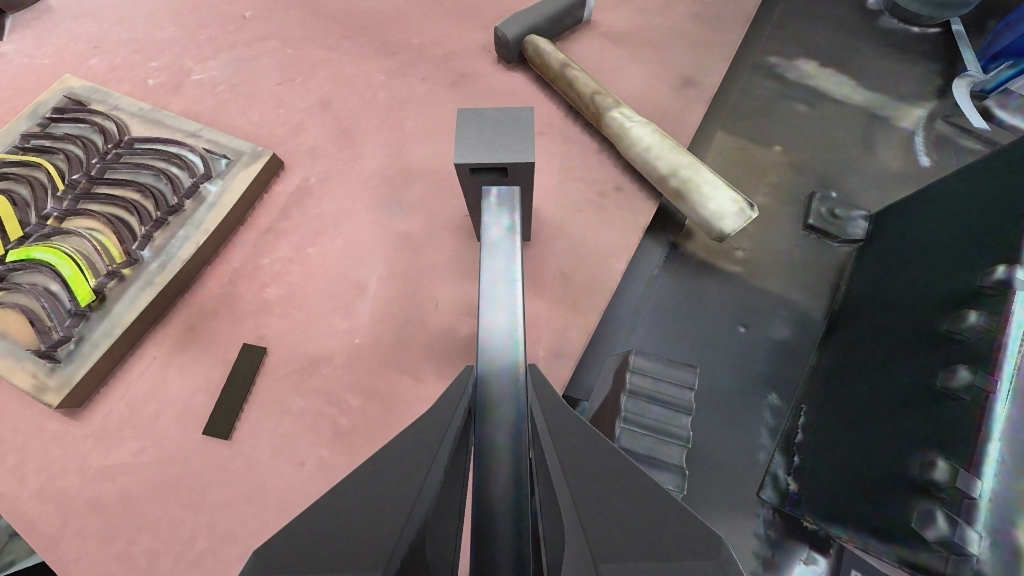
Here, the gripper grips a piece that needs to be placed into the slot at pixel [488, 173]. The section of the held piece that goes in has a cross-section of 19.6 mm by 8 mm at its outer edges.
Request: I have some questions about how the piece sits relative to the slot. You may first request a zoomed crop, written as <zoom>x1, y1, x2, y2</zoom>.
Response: <zoom>420, 120, 620, 320</zoom>
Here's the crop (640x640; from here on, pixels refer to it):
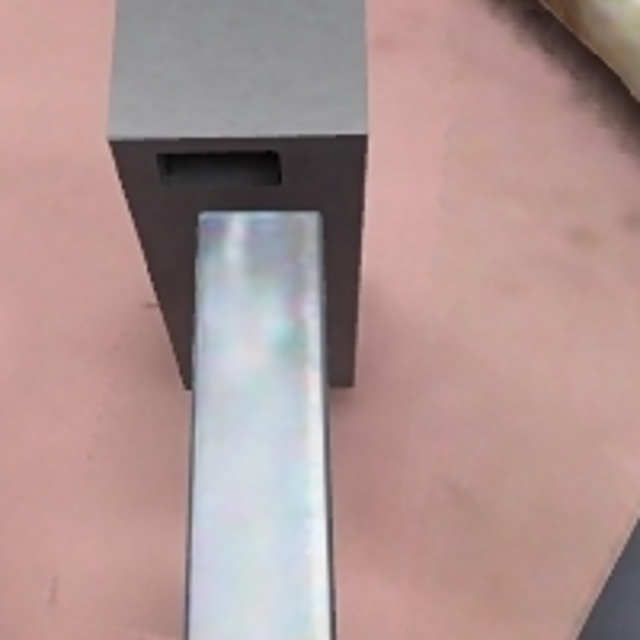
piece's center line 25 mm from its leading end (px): [261, 355]
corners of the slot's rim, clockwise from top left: [154, 153], [279, 150], [282, 186], [163, 188]
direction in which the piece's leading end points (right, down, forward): [-0.01, -0.91, 0.41]
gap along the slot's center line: 14 mm
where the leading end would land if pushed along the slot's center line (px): [262, 154]

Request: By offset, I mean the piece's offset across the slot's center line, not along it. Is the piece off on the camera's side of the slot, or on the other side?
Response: the camera's side

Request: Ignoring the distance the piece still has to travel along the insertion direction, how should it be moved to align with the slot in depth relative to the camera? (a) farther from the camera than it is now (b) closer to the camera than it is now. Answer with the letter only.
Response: a

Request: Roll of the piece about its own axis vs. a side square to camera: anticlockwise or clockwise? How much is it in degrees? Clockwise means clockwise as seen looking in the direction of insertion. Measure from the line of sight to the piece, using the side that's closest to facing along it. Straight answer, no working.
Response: 2° anticlockwise

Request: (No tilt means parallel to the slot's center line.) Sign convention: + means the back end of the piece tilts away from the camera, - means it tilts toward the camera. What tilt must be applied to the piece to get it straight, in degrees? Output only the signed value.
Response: +6

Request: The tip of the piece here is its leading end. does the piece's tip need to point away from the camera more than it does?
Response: no
